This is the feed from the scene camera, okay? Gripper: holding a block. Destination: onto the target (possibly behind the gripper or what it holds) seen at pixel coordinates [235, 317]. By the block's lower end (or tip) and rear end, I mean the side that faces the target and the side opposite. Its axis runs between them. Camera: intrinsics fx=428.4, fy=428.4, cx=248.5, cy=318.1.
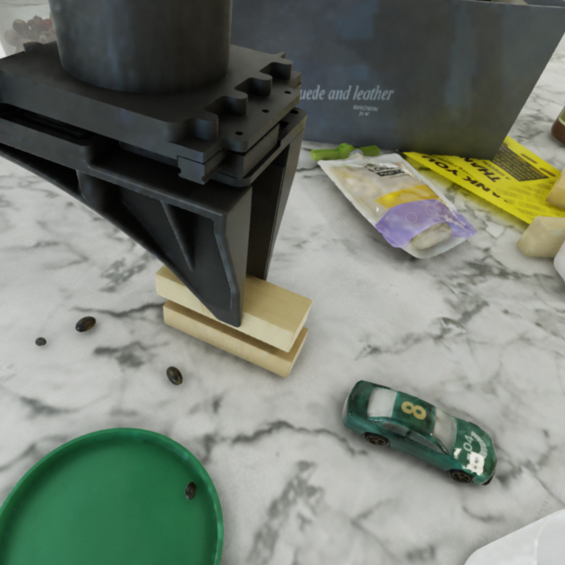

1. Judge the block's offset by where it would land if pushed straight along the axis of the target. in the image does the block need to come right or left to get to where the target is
right
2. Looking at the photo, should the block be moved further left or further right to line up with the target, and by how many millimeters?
Further right, 2.7 mm
